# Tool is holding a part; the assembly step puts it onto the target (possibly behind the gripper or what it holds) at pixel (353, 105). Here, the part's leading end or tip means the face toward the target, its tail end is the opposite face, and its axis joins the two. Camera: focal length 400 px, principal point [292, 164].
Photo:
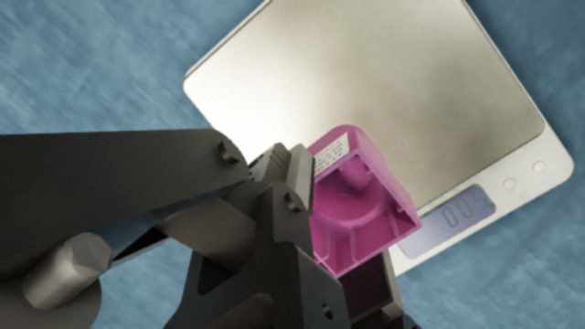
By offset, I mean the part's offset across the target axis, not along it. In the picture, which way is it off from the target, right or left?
left

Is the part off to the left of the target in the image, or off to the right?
It's off to the left.

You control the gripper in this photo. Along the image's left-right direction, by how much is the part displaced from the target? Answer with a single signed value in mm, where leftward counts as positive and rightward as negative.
+15 mm

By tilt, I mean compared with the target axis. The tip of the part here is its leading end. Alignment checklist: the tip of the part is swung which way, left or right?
left

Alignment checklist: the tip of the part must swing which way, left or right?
right

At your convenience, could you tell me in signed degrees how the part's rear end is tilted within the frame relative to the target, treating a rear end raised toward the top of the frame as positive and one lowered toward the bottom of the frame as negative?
-7.4°

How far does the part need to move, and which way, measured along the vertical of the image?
31 mm toward the top

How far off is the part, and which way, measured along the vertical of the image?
31 mm toward the bottom

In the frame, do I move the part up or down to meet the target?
up
